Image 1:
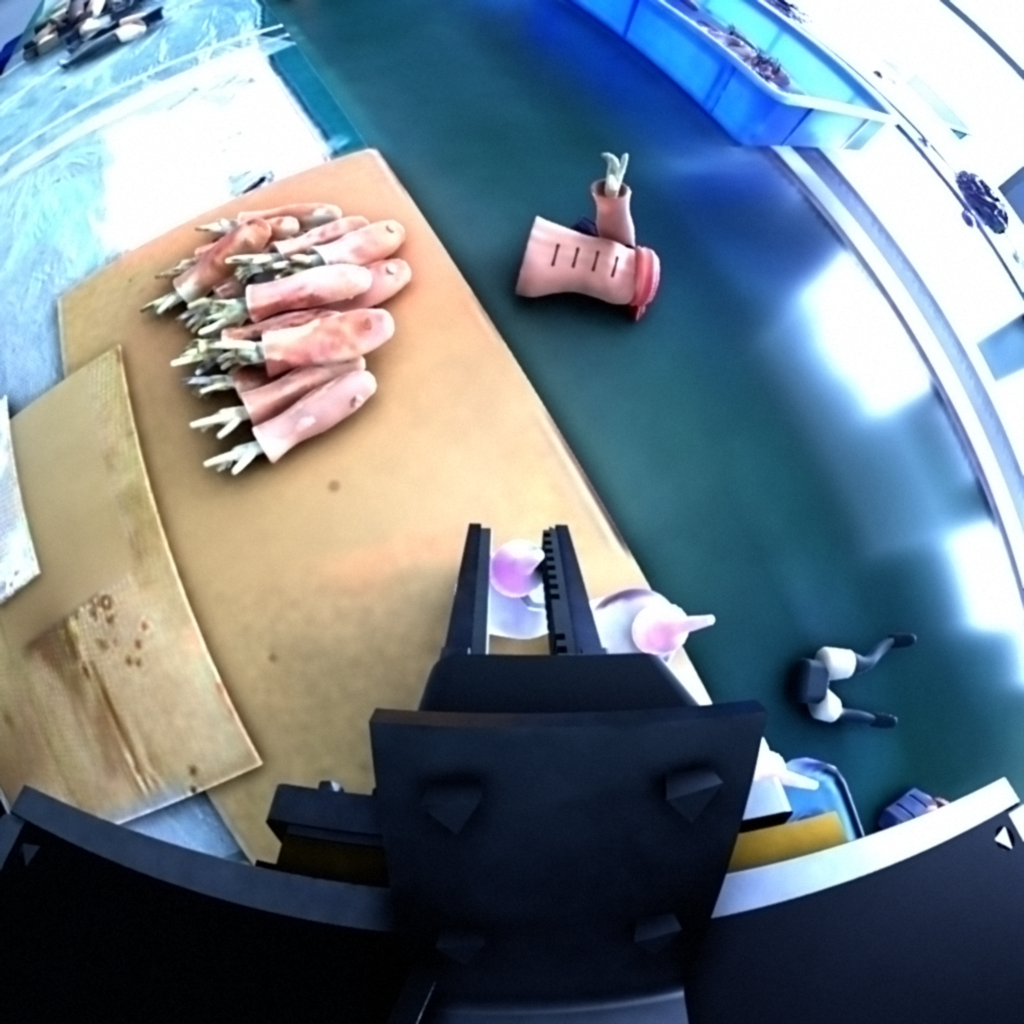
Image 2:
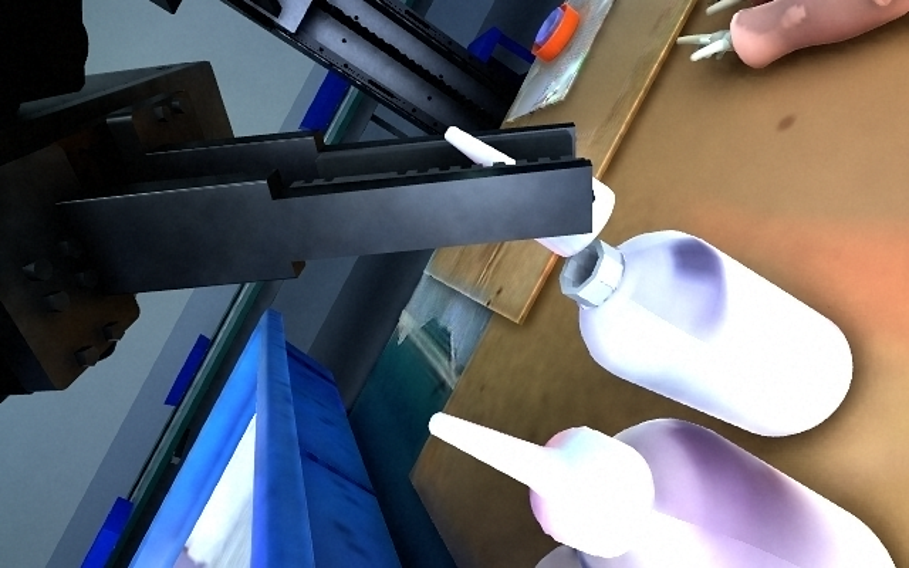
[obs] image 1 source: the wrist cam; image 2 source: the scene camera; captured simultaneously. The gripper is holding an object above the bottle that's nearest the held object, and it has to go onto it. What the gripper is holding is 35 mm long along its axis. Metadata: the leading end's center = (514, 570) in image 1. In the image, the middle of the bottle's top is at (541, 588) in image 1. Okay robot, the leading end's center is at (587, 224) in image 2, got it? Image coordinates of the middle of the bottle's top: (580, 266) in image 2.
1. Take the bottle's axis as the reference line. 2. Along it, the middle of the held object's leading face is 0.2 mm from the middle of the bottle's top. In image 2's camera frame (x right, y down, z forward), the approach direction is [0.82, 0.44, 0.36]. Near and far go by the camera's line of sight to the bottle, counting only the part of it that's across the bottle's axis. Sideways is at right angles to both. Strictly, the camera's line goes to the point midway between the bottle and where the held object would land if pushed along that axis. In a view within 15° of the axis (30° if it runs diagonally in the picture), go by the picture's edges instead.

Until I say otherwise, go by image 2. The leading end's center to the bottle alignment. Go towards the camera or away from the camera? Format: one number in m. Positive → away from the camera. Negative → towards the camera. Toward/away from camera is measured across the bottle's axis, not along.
-0.007

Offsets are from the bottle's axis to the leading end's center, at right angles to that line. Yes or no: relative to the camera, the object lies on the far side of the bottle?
Yes

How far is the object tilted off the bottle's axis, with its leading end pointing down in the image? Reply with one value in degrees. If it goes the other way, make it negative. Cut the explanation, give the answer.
+1

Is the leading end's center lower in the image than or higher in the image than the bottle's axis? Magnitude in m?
higher, 0.008 m

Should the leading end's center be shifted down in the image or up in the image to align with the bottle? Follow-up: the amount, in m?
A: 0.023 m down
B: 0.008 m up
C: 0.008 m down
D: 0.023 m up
C
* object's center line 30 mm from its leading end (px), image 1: (533, 557)
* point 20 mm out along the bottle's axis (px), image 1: (557, 583)
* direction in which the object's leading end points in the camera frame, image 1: [-0.16, 0.23, 0.96]
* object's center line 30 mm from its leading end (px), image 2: (469, 144)
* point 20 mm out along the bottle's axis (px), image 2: (499, 217)
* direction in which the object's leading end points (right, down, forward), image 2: [0.82, 0.46, 0.35]
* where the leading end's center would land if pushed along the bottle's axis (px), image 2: (588, 224)
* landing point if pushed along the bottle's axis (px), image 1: (514, 570)

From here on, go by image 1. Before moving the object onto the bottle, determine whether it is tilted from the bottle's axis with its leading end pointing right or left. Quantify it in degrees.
right, 1 deg

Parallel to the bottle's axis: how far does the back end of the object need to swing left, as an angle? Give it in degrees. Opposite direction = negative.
-1
